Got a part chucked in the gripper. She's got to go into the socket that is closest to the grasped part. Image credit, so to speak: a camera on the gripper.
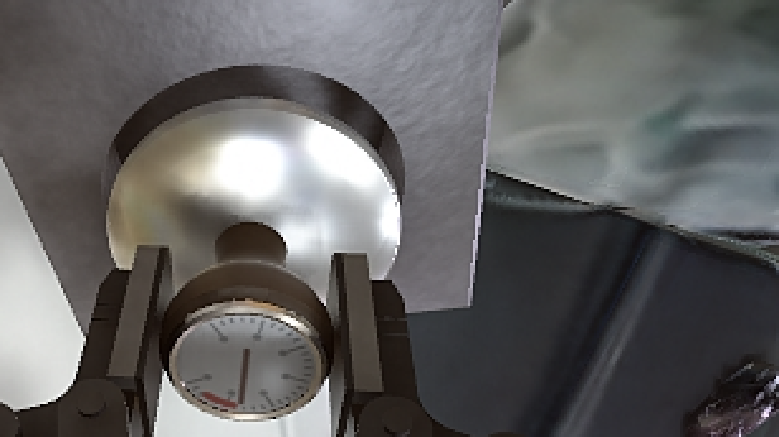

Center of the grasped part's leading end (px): (251, 231)
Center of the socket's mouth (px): (251, 199)
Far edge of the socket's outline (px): (256, 299)
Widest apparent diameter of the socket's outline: 304 px
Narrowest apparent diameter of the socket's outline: 234 px
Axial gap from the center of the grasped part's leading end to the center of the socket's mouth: 8.0 mm
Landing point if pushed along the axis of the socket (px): (250, 210)
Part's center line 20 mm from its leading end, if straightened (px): (254, 289)
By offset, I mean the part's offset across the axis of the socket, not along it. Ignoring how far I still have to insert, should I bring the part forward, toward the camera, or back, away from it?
I should bring it forward.
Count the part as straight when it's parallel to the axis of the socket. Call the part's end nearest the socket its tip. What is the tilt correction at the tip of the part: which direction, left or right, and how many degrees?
Left, 3°
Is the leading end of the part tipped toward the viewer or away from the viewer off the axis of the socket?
Away
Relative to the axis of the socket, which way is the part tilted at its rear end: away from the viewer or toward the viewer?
Toward
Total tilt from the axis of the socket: 8 degrees
